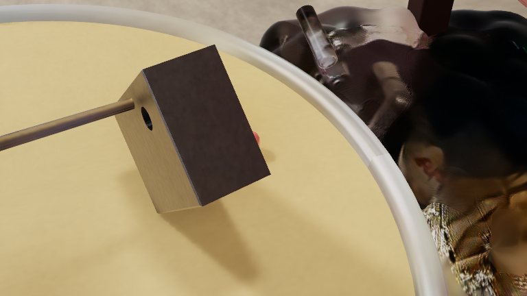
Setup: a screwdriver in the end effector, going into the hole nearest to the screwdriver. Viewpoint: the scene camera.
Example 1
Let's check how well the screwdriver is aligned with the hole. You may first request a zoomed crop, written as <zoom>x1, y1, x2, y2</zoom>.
<zoom>40, 50, 170, 180</zoom>
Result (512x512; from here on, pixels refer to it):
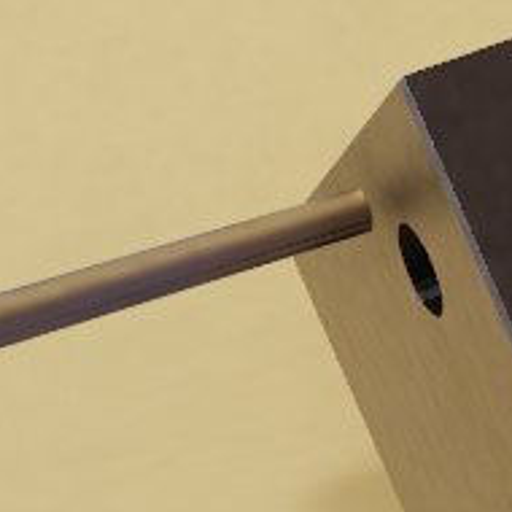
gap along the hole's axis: 1.5 mm
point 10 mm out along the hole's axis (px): (311, 312)
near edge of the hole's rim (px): (433, 266)
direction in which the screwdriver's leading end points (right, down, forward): [0.83, -0.32, 0.46]
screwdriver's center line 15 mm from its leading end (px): (197, 260)
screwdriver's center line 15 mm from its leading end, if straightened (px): (199, 270)
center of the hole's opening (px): (420, 270)
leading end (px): (363, 209)

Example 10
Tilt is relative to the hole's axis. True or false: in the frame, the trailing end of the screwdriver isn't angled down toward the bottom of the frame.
True
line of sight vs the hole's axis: 75°

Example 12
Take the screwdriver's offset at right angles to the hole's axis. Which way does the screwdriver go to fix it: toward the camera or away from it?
Toward the camera, 4.3 mm.

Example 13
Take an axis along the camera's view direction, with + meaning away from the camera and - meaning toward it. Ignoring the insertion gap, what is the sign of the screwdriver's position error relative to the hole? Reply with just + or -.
+
